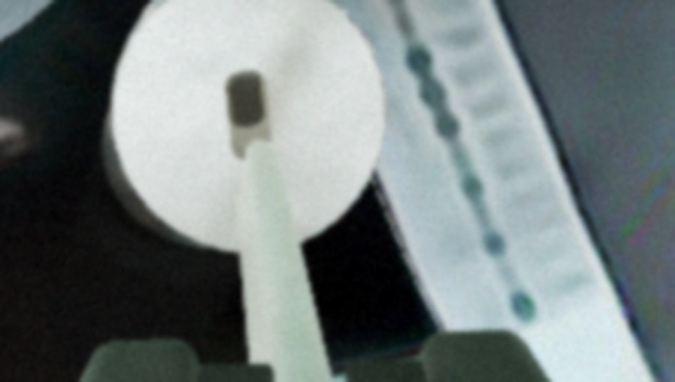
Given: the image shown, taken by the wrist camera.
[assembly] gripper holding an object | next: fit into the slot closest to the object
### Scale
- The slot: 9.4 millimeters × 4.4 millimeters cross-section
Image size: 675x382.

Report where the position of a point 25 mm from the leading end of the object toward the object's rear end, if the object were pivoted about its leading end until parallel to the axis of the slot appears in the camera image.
(265, 230)

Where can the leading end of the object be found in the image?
(256, 182)

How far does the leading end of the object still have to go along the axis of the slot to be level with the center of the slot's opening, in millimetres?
Hard to tell from nearly end-on: about 8 to 29 mm. A look from the side would help.

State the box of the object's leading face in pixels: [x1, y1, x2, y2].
[236, 140, 277, 224]

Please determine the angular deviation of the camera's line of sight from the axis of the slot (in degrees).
7

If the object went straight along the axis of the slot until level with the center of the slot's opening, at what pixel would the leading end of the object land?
(250, 147)

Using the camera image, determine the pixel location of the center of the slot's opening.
(248, 115)

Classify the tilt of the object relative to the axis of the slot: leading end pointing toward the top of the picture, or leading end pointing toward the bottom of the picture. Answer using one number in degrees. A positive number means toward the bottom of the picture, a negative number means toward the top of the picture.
-1

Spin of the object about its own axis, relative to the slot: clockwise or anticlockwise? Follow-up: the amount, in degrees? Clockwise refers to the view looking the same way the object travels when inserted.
16° clockwise

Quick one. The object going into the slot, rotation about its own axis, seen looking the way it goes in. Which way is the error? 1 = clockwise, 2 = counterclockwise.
1

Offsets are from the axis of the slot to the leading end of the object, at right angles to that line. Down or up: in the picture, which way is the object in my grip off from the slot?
down

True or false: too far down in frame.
True
